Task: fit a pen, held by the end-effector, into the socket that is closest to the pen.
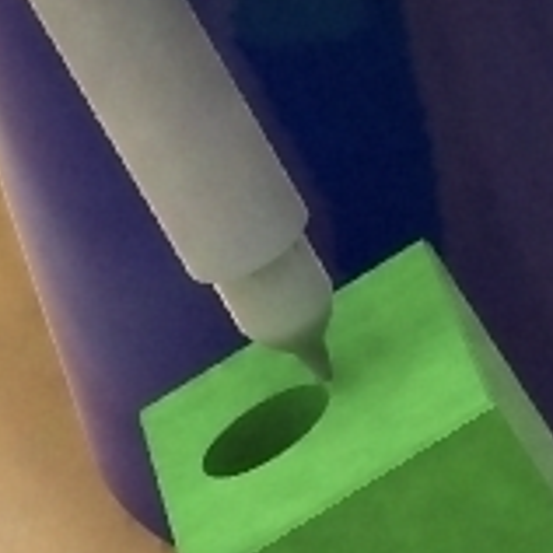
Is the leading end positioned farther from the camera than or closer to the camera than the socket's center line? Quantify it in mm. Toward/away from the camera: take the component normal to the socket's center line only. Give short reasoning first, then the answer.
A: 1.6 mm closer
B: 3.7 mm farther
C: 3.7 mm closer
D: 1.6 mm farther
Leading end at [328, 378], socket at [265, 430]
Gap along the axis ≈ 0.2 mm
Pushed straight in, it lands at [329, 380]
Its miss has a component of 6.8 px farther from the camera
Scale that way ≈ 4.3 px/mm
Offset = 6.8 / 4.3 = 1.6 mm
Final answer: D
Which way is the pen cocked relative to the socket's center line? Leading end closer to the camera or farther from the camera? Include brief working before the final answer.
If it were straight, the pen would be seen about 68° from end-on
It's seen about 64° from end-on
Its tail end leans 68 - 64 = 4° closer to the camera, so its leading end points farther from the camera
Final answer: farther
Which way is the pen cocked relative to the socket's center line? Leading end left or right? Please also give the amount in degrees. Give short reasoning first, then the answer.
Leading end at [328, 378]
30 mm back along its center line: [168, 101]
If it were straight, that would be at [147, 102]
The difference has a component of 18.5 px right
At about 11.91 px/mm, that's 18.5 / 11.91 = 1.6 mm
Its tail end leans asin(1.6 / 30) = 3° that way, so its leading end points left
Final answer: 3° left
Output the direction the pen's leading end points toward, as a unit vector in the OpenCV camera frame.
[0.43, 0.80, 0.41]
